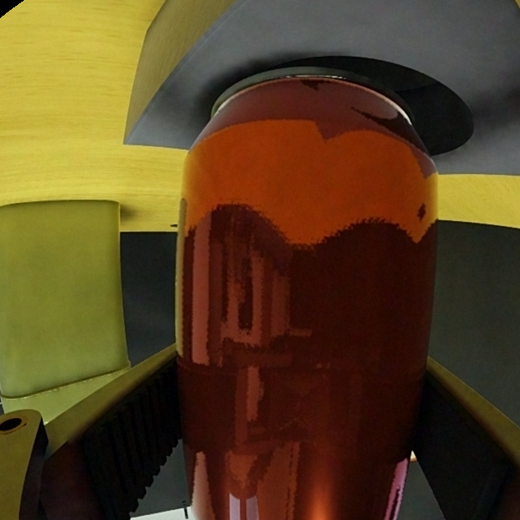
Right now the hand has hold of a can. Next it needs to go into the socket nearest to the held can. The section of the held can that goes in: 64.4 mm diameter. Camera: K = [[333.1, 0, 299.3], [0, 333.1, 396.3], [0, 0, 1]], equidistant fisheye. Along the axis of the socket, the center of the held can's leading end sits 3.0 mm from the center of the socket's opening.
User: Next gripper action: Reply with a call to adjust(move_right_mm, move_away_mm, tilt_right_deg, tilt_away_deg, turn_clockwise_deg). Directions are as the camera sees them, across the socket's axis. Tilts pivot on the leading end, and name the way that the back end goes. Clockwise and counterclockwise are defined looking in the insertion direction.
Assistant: adjust(10.2, 3.9, -1, 4, 0)
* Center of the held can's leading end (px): [313, 122]
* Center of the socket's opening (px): [350, 121]
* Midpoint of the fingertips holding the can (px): [301, 368]
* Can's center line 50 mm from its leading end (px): [304, 298]
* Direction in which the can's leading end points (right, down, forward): [0.05, -0.95, -0.31]
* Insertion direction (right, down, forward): [0.06, -0.92, -0.38]
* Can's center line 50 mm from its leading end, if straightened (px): [300, 297]
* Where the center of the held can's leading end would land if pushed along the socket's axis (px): [313, 113]
